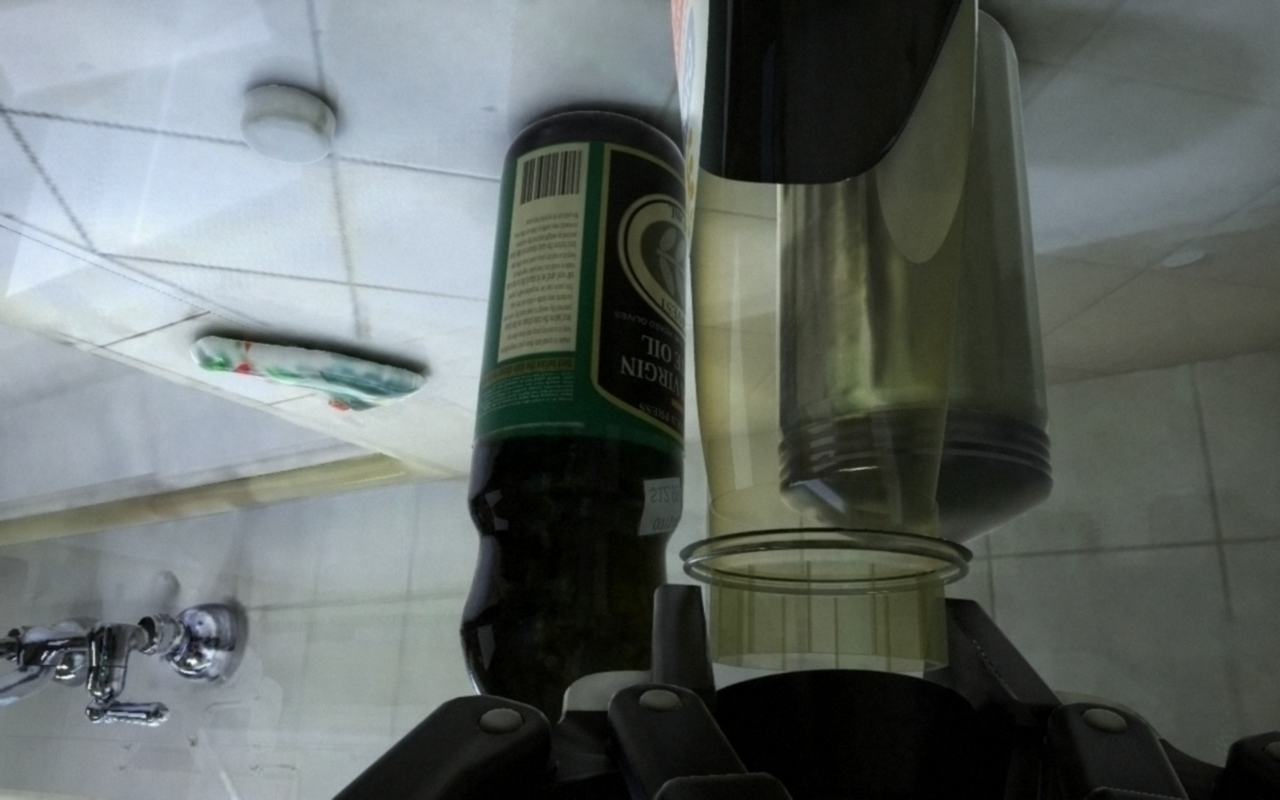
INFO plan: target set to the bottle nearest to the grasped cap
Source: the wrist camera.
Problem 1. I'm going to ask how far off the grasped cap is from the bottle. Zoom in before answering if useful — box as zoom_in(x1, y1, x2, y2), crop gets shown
zoom_in(610, 370, 1040, 800)
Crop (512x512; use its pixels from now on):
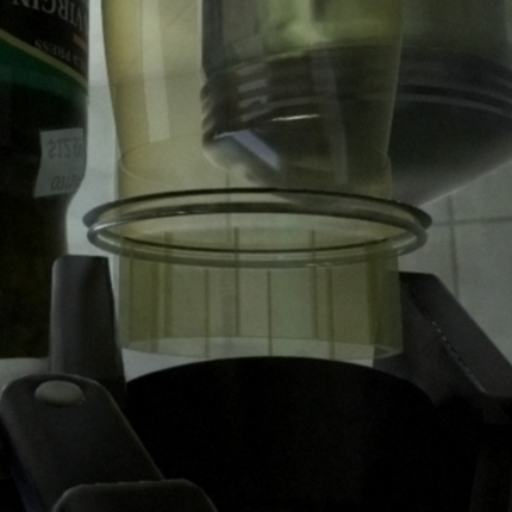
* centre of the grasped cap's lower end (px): (259,416)
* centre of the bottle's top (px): (255,350)
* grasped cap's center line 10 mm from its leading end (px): (266,502)
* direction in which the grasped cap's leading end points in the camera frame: [0.03, -0.81, 0.59]
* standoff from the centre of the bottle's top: 7.9 mm
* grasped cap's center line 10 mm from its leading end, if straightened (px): (261,505)
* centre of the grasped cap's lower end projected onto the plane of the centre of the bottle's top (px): (258,350)
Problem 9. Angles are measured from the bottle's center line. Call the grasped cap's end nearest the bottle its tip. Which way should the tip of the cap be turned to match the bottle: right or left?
Right
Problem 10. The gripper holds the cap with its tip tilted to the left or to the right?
The tip is tilted to the left.
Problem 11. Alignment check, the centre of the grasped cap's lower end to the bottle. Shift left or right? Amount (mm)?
0.3 mm left
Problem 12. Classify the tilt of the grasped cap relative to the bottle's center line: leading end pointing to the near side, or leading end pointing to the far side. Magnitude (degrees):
17° to the far side
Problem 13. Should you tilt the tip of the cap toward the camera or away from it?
toward
